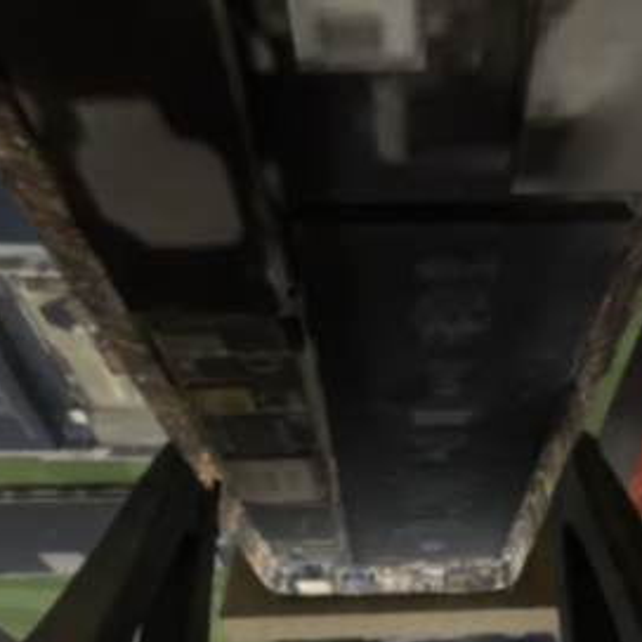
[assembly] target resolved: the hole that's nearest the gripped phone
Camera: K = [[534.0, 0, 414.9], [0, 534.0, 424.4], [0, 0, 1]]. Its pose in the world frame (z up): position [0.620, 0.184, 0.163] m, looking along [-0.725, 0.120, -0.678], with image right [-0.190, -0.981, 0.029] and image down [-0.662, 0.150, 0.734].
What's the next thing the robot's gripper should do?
Tilt the gripped phone's rear end 7 degrees away from the camera, pivoting on its leading end. Move the gripped phone 1.6 mm away from the camera. Then slide it straight in.

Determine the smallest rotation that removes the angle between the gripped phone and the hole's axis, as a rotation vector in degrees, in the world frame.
[1, 7, 0]

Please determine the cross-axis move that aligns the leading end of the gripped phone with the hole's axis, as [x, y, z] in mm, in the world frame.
[0.0, 0.1, -1.6]

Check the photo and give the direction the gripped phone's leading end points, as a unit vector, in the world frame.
[-0.98, 0.19, -0.12]

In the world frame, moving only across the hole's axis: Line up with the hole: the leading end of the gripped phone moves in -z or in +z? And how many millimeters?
-z, 1.6 mm
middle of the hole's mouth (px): [392, 581]
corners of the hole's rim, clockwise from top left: [273, 572], [510, 565], [515, 592], [268, 599]
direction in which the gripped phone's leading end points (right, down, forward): [0.00, 0.59, 0.81]
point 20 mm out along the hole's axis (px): [389, 545]
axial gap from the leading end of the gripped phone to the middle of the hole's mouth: 2.4 mm
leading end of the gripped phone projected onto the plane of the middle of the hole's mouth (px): [392, 587]
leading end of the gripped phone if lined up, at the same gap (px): [392, 577]
